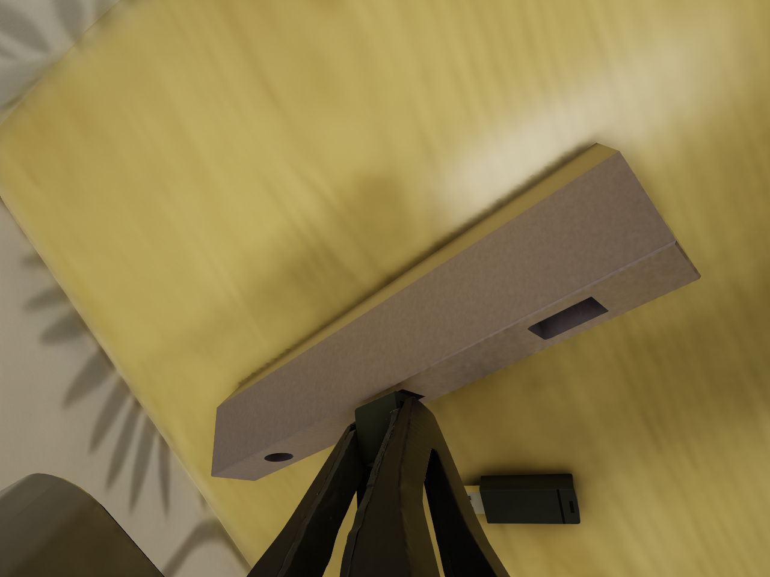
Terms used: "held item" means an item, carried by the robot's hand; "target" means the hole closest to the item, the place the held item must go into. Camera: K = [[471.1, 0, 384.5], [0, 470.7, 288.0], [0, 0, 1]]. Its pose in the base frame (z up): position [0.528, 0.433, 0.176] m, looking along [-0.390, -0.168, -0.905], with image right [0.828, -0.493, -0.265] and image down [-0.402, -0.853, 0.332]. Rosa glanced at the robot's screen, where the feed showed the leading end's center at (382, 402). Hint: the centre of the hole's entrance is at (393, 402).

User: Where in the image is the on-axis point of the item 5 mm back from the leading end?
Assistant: (384, 418)

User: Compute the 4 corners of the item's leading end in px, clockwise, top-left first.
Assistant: (352, 408), (393, 390), (411, 396), (371, 413)

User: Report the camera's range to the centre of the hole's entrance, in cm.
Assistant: 16.0 cm

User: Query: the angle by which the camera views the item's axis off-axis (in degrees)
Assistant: 69°

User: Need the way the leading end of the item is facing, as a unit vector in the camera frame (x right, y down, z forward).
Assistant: [-0.15, -0.81, 0.56]

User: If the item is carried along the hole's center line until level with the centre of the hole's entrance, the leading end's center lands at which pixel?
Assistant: (381, 392)

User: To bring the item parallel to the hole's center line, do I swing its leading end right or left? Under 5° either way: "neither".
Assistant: neither

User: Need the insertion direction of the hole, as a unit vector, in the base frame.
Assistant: [0.00, 0.66, -0.76]

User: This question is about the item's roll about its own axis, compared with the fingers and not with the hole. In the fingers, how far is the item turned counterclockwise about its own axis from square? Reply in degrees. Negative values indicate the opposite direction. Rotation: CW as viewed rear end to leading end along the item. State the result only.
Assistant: +1

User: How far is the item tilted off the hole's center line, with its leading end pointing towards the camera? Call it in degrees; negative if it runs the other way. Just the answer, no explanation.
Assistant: +1

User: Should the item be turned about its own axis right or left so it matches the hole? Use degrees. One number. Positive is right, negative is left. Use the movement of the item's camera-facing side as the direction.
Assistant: -5

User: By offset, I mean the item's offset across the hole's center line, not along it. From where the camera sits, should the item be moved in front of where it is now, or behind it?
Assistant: behind

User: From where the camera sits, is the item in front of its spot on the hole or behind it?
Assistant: in front

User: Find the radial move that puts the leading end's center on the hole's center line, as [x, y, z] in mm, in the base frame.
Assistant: [-2.0, -7.7, -6.7]

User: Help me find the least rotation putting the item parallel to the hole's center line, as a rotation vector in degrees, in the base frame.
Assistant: [-1, 0, 0]
